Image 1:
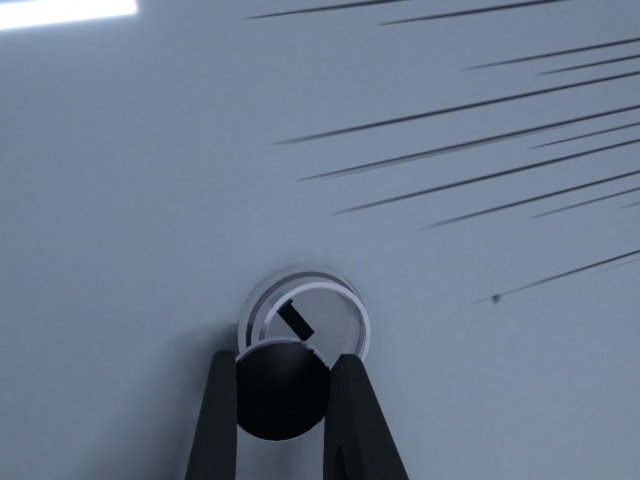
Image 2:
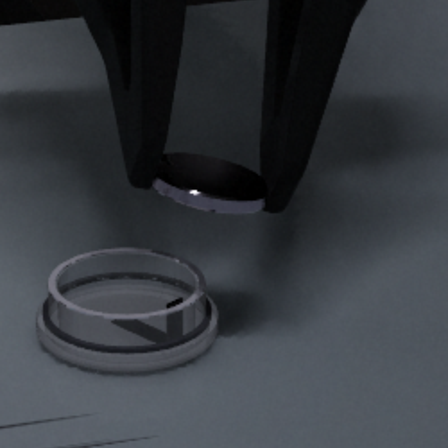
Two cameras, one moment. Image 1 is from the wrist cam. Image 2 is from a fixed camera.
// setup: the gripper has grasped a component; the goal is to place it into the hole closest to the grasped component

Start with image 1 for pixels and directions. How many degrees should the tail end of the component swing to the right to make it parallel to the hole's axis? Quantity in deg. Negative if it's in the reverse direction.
+12.3
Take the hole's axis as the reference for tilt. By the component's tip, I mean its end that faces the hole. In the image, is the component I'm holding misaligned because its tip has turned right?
Yes
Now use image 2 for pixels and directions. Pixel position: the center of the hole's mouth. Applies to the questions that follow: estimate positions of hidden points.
(126, 281)
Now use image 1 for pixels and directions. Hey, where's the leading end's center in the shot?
(278, 385)
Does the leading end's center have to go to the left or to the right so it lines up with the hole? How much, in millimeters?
Right, 13.2 mm
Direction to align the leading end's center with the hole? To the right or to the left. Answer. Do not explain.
Right
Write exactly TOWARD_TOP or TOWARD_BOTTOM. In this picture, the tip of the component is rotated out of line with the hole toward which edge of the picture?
TOWARD_TOP
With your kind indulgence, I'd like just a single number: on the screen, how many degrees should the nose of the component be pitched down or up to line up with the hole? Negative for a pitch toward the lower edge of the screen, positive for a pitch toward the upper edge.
-2.7°
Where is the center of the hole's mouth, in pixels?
(316, 340)
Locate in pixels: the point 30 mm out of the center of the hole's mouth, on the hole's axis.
(381, 391)
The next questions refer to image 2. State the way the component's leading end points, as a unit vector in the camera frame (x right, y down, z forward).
[-0.18, 0.92, 0.34]
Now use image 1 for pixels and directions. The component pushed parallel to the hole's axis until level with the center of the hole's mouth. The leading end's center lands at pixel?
(256, 362)
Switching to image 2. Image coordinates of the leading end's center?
(205, 193)
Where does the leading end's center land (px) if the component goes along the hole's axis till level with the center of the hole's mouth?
(204, 269)
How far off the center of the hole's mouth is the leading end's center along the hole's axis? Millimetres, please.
13.6 mm
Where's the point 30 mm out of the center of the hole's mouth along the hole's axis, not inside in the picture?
(125, 108)
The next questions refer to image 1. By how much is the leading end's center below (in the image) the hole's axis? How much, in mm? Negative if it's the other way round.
+3.0
